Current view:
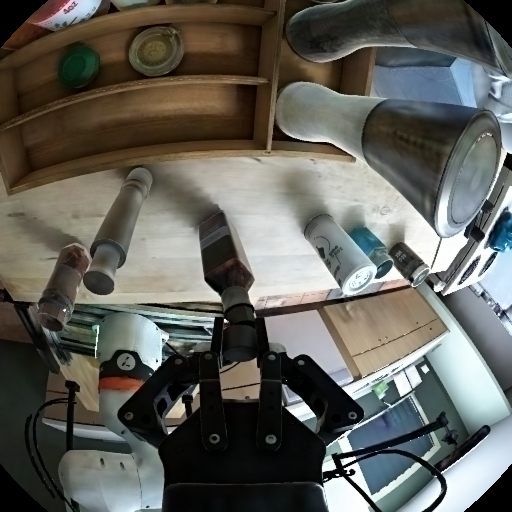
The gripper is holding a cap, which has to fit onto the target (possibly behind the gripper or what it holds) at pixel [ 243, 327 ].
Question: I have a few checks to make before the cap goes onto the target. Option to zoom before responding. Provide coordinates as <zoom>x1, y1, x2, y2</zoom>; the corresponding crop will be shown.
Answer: <zoom>190, 290, 290, 390</zoom>
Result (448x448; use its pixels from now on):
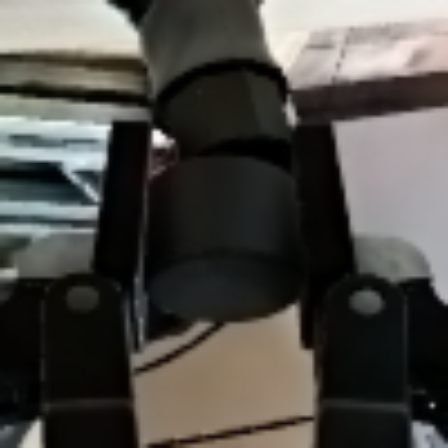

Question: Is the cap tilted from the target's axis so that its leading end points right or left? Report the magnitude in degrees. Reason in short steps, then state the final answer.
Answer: Leading end at (223, 197)
10 mm back along its center line: (223, 247)
If it were straight, that would be at (236, 246)
The difference has a component of 12.6 px left
At about 6.0 px/mm, that's 12.6 / 6.0 = 2.1 mm
Its back end leans asin(2.1 / 10) = 12° that way, so its leading end points right
Final answer: 12 deg right

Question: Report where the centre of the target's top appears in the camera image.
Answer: (239, 168)

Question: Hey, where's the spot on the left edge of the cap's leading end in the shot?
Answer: (146, 202)

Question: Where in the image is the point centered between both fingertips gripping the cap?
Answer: (223, 161)

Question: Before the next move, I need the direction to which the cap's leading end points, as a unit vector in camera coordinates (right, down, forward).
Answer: [-0.05, -0.63, 0.78]

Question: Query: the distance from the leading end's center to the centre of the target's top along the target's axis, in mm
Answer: 6.4

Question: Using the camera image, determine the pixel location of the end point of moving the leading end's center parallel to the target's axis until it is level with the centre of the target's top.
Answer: (215, 166)

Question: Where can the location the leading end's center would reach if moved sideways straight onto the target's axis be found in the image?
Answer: (247, 198)
